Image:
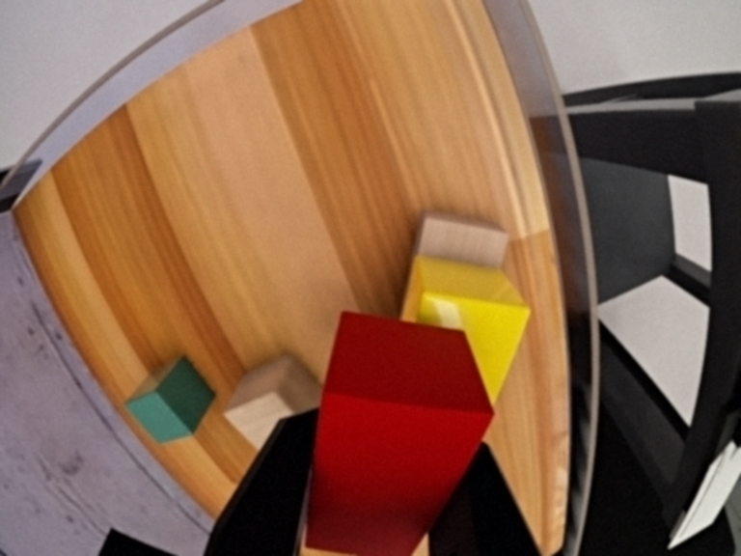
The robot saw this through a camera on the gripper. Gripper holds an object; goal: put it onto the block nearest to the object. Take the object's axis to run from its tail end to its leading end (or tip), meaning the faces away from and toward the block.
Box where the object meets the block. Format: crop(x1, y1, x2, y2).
crop(150, 106, 600, 556)
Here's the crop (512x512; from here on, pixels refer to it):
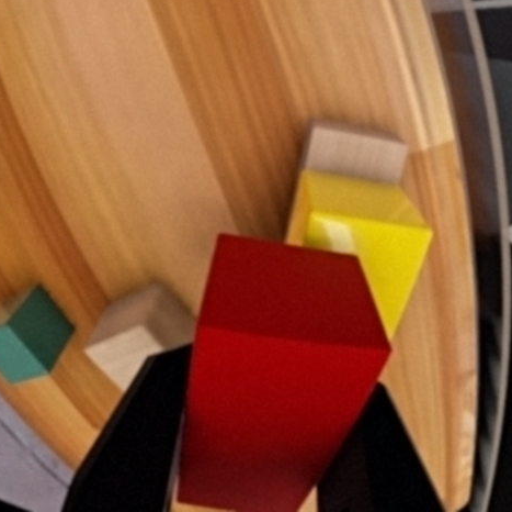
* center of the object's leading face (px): (262, 351)
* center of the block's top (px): (340, 330)
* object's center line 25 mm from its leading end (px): (260, 438)
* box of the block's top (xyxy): [261, 211, 436, 409]
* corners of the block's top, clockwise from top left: (309, 211), (436, 231), (359, 409), (261, 400)
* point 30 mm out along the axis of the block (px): (357, 424)
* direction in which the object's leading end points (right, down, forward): [0.03, -0.38, 0.93]
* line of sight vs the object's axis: 43.9°
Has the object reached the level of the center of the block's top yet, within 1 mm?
no
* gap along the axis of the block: 7.9 mm
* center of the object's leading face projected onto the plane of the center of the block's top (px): (263, 330)
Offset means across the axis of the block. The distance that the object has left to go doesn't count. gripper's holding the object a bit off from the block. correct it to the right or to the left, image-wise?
to the right
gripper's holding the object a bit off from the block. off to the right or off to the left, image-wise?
to the left
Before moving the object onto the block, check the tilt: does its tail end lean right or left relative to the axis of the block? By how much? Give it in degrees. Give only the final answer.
right, 1.1°
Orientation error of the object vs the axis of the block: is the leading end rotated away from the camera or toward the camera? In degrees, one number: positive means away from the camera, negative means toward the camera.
-0.5
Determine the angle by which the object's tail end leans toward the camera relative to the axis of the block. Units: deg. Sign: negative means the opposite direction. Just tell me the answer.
-0.5
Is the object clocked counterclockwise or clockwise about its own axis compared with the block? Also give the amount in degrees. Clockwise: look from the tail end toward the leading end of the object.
clockwise, 1.3°
